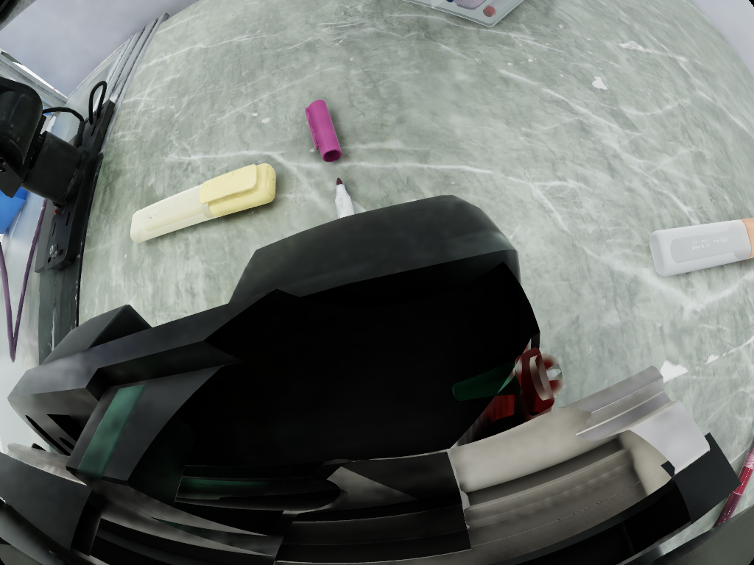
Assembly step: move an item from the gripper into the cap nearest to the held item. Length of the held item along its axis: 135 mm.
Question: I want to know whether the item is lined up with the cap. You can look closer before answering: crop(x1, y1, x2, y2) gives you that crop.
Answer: crop(280, 130, 390, 240)
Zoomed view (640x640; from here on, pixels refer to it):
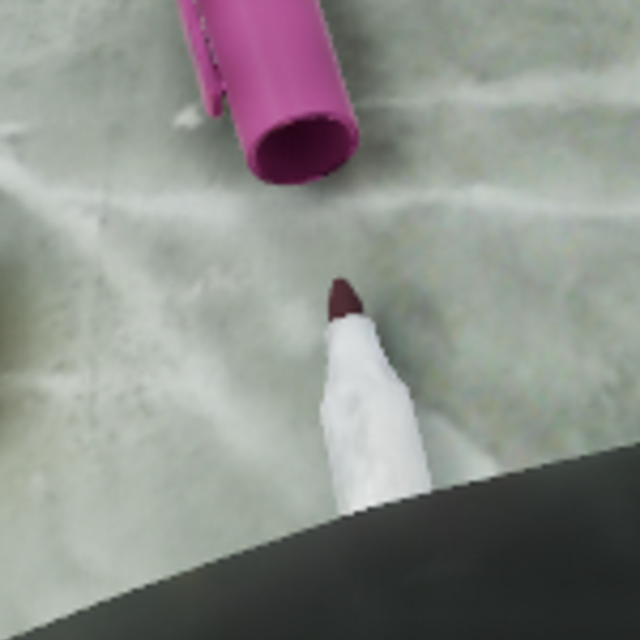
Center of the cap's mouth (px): (303, 150)
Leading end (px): (339, 279)
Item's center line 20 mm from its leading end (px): (378, 464)
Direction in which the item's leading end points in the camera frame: [-0.22, -0.93, 0.28]
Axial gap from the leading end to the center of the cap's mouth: 13.0 mm
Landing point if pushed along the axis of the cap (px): (305, 170)
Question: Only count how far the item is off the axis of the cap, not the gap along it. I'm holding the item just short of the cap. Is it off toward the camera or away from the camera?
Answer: It's off away from the camera.
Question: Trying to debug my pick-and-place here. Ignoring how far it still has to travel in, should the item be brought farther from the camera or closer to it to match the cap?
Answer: Closer
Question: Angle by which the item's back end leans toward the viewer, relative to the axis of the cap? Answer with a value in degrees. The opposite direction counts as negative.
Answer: 3
